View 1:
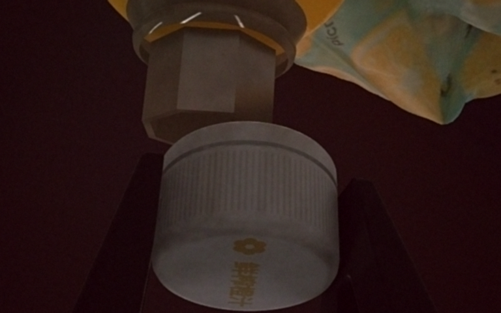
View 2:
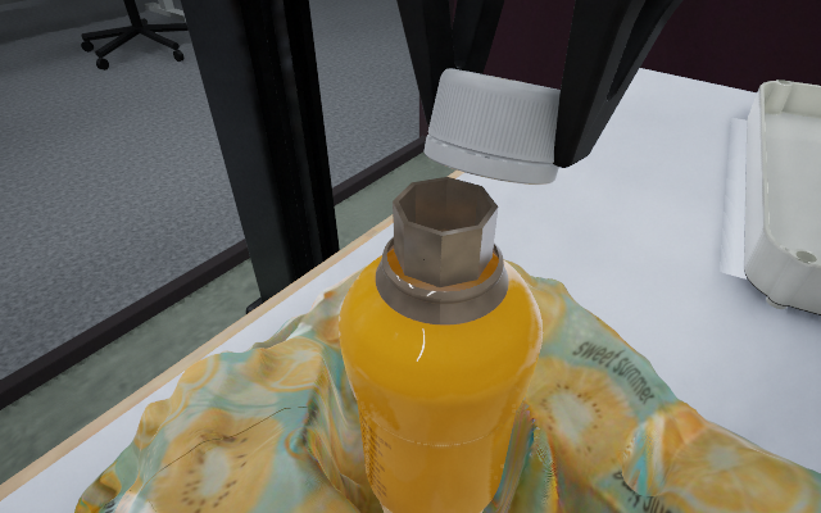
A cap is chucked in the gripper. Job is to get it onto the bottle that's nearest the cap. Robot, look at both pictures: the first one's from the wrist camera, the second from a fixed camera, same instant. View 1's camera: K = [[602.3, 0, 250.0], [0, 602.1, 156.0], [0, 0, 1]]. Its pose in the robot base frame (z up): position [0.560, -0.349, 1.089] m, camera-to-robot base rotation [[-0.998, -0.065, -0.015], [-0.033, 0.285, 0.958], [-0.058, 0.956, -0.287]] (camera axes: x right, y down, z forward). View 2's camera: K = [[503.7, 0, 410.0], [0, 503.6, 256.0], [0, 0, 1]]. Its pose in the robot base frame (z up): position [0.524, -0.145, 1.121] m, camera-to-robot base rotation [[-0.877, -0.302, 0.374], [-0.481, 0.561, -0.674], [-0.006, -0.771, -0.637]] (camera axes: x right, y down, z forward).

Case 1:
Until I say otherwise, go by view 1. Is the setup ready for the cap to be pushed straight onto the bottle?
No. Swing the cap's tail end 20.7° away from the viewer, pivoting on its leading end. Shift the cap 8.0 mm to the left and 6.1 mm away from the viewer. Then guide it straight on.
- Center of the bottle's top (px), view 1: (208, 133)
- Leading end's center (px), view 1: (248, 177)
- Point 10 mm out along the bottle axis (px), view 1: (203, 183)
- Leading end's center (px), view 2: (488, 165)
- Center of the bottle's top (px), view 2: (445, 203)
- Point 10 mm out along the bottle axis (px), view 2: (446, 167)
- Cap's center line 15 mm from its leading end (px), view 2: (504, 100)
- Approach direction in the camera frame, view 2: [0.01, 0.77, 0.64]
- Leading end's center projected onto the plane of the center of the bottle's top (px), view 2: (485, 200)
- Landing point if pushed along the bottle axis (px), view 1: (251, 125)
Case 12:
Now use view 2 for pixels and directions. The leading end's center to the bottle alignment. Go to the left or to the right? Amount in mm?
Left, 9.7 mm
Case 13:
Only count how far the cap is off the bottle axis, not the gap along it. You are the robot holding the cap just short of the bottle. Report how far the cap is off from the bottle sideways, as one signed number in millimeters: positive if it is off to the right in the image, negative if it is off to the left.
+9.7 mm
